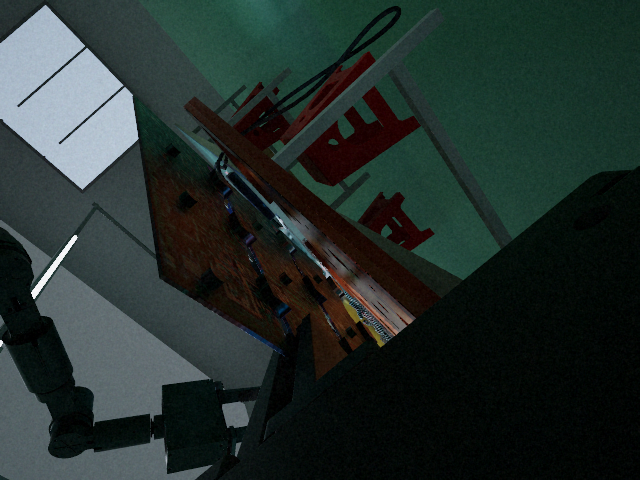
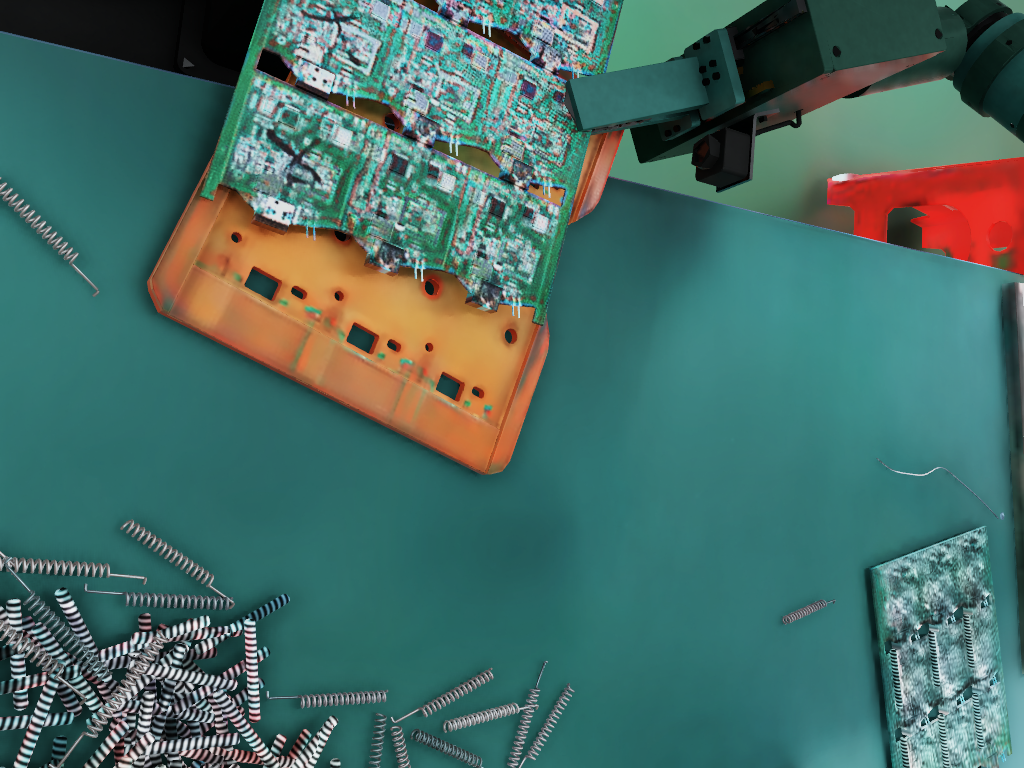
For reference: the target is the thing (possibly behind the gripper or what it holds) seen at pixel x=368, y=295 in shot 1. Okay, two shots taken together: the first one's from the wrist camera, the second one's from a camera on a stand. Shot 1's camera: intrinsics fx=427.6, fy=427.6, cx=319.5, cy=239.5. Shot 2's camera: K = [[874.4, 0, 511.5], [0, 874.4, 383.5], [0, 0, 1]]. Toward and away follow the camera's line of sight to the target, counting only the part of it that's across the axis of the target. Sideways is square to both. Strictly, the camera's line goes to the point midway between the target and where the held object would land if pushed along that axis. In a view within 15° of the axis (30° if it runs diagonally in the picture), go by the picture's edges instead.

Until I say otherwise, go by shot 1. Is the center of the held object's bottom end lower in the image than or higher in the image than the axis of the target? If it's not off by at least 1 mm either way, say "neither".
higher

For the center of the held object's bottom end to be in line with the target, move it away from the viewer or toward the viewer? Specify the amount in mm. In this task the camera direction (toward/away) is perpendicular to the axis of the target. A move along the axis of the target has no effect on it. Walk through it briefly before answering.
Shot 1: leading end at (304, 280), target at (368, 295)
Shot 2: leading end at (444, 106), target at (433, 184)
Let g be the gap along the axis, d the offset away from shot 1's camera, and s the offset downward in shot 1
s ≈ -28.6 mm
In shot 1 it looks 18.0 mm out along the axis: 1.0 g + 0.06 d = 18.0
In shot 2 it looks 20.4 mm out along the axis: 0.57 g - 0.82 d - 0.01 s = 20.4
Solving: g = 18.7 mm, d = -11.5 mm
Answer: 11.5 mm away

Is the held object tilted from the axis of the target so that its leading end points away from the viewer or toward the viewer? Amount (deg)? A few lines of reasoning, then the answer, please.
If it were straight, the held object would be seen about 91° from end-on
It's seen about 100° from end-on
Its rear end leans 100 - 91 = 9° away from the viewer, so its leading end points toward the viewer
Answer: 9 degrees toward

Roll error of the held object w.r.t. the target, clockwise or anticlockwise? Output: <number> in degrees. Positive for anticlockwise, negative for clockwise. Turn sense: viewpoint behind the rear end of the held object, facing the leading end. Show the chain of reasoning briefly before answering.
Across its leading end, its midline runs from (181, 176) to (379, 344)
Matched to the target, that would run from (187, 191) to (369, 330)
So it's rolled about 8° anticlockwise
Answer: 8

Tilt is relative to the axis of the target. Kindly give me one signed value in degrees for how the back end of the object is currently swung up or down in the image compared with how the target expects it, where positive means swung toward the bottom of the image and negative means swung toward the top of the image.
-3°

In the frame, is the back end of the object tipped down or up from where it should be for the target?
up
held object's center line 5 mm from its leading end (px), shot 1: (297, 287)
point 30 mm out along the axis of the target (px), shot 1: (327, 335)
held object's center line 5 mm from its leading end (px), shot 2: (448, 102)
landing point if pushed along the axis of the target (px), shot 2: (424, 119)
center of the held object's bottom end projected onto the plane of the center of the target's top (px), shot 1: (330, 255)

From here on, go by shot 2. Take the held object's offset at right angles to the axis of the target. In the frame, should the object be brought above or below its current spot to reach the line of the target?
Below

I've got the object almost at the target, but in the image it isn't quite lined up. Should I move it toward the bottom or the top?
bottom
